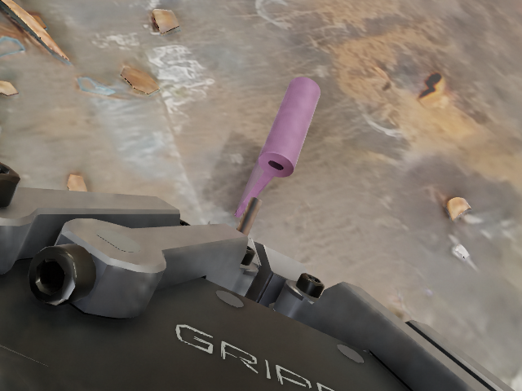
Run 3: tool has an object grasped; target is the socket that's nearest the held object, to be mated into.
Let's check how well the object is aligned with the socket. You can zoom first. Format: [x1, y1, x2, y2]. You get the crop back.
[190, 90, 330, 230]
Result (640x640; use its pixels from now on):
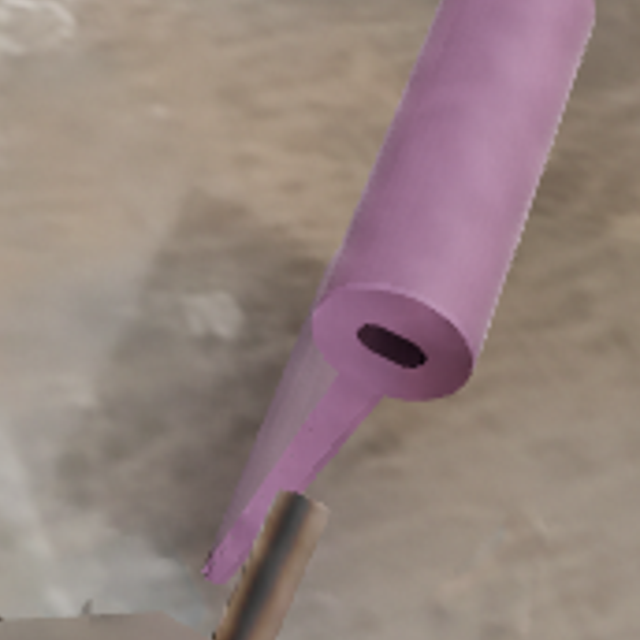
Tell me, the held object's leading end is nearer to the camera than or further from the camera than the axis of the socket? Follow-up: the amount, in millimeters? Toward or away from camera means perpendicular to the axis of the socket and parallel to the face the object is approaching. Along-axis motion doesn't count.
4.7 mm nearer
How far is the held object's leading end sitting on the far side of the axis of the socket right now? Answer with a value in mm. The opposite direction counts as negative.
-4.7
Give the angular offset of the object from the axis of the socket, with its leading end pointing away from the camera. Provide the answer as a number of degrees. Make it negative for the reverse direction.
-12
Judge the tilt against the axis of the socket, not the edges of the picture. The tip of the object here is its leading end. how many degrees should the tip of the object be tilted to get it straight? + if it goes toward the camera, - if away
-12°
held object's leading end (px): [304, 499]
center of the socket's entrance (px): [391, 346]
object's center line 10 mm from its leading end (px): [257, 613]
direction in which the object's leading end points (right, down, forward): [0.36, -0.86, 0.36]
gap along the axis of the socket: 20.4 mm
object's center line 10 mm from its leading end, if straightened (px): [263, 604]
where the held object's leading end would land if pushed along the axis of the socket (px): [379, 305]
